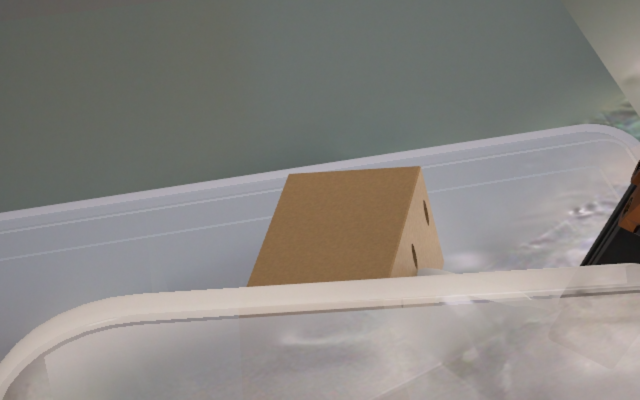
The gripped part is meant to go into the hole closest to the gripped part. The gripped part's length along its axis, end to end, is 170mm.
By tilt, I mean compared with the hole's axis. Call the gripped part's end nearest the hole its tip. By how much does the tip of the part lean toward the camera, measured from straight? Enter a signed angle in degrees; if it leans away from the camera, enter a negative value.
6°

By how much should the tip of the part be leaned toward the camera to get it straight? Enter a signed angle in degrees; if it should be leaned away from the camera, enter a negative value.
-6°

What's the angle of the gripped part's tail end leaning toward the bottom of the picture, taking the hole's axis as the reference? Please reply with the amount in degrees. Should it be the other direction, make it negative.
+16

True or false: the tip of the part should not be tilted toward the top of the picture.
True

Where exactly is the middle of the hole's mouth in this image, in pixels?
(414, 256)

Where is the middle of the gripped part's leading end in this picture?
(417, 273)

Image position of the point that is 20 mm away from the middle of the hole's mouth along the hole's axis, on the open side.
(479, 253)

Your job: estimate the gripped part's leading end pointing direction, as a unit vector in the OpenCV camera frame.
[-0.95, -0.24, 0.21]

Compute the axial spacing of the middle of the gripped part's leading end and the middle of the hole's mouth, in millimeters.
0.4

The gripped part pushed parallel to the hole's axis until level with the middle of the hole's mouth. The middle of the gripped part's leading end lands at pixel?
(416, 273)
